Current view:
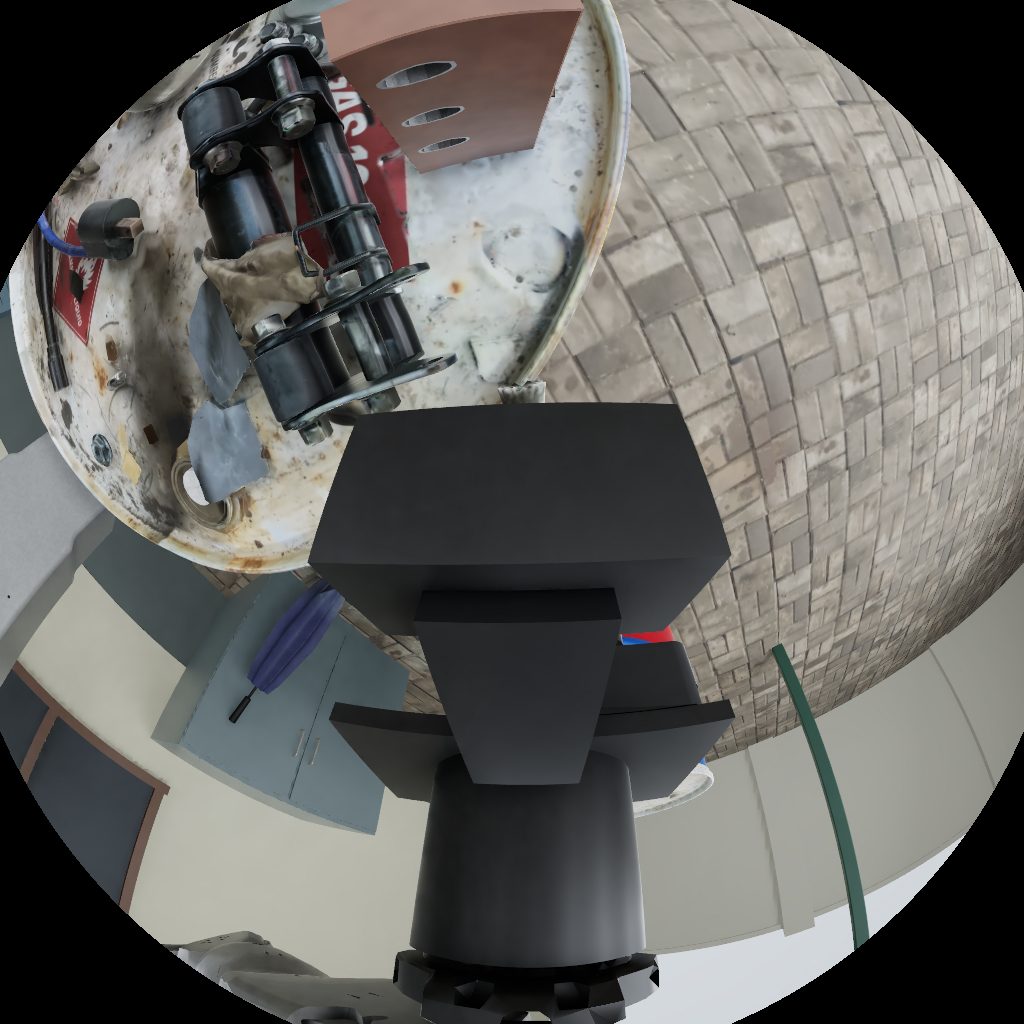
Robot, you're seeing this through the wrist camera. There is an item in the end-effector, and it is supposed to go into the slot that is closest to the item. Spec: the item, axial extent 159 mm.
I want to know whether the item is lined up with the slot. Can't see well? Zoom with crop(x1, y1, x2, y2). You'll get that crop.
crop(300, 50, 720, 470)
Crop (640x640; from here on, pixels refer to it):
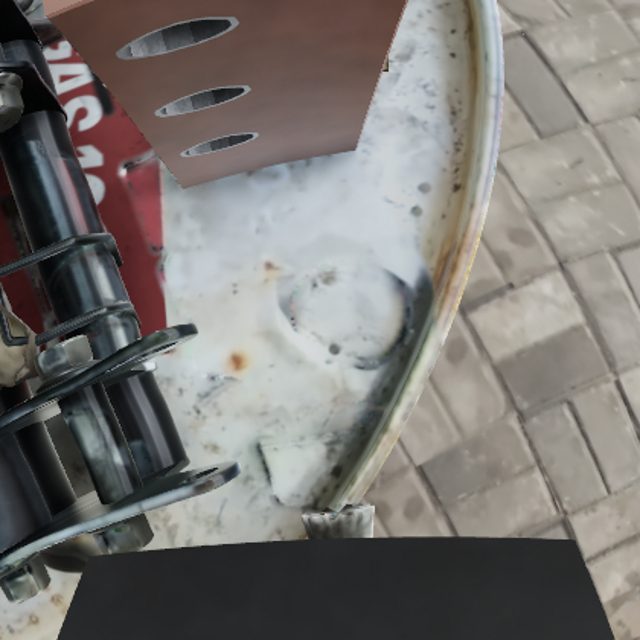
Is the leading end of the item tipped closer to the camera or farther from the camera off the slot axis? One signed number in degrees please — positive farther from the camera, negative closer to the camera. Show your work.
If it were straight, the item would be seen about 105° from end-on
It's seen about 107° from end-on
Its back end leans 107 - 105 = 2° farther from the camera, so its leading end points closer to the camera
Answer: -2
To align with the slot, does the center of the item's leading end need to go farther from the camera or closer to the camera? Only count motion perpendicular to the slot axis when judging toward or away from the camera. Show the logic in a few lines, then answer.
Leading end at [338, 506], slot at [202, 100]
Gap along the axis ≈ 101.6 mm
Pushed straight in, it lands at [226, 80]
Its miss has a component of 13.1 px closer to the camera
Scale that way ≈ 1.84 px/mm
Offset = 13.1 / 1.84 = 7.1 mm
Answer: Farther
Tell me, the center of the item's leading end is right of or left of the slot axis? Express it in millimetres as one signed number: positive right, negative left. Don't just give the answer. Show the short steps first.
Leading end at [338, 506], slot at [202, 100]
Gap along the axis ≈ 101.6 mm
Pushed straight in, it lands at [226, 80]
Its miss has a component of 28.2 px right
Scale that way ≈ 4.84 px/mm
Offset = 28.2 / 4.84 = 5.8 mm
Answer: 5.8
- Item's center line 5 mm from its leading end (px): [339, 527]
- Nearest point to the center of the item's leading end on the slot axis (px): [311, 504]
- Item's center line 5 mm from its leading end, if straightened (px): [343, 527]
